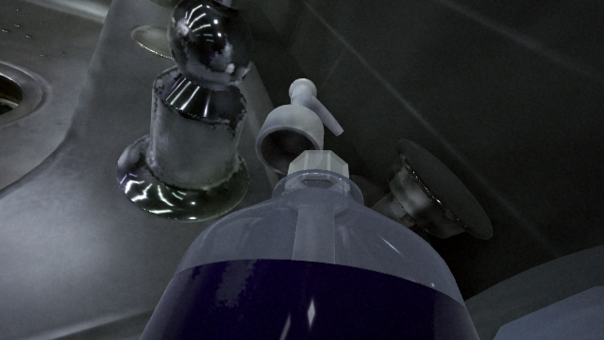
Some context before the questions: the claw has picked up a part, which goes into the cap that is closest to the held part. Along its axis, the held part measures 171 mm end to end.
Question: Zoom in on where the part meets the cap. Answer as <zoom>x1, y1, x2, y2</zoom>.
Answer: <zoom>190, 50, 450, 310</zoom>
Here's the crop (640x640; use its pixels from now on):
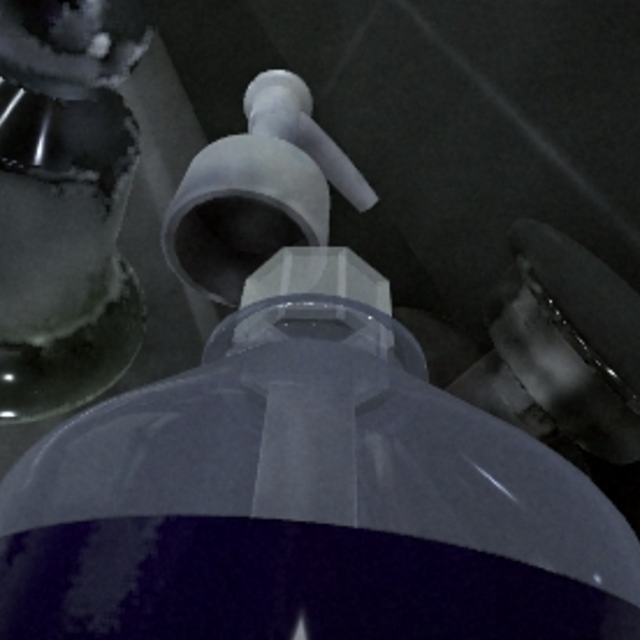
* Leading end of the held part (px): (316, 302)
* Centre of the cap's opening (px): (242, 254)
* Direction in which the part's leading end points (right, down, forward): [0.10, -0.67, 0.74]
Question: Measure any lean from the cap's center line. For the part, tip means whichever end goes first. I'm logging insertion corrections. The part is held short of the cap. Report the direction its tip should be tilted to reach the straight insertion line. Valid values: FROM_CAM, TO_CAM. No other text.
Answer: TO_CAM
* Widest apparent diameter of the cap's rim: 139 px
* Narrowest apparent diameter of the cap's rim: 104 px
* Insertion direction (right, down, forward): [0.12, -0.70, 0.70]
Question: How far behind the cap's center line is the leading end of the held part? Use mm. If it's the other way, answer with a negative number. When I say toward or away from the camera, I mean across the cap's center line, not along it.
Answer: -3.5
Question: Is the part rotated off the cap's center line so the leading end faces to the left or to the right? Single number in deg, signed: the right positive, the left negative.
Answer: -1
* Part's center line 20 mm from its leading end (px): (307, 442)
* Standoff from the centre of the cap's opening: 10.5 mm
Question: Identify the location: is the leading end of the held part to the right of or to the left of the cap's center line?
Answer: Right
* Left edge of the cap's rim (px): (173, 242)
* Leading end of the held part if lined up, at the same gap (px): (229, 306)
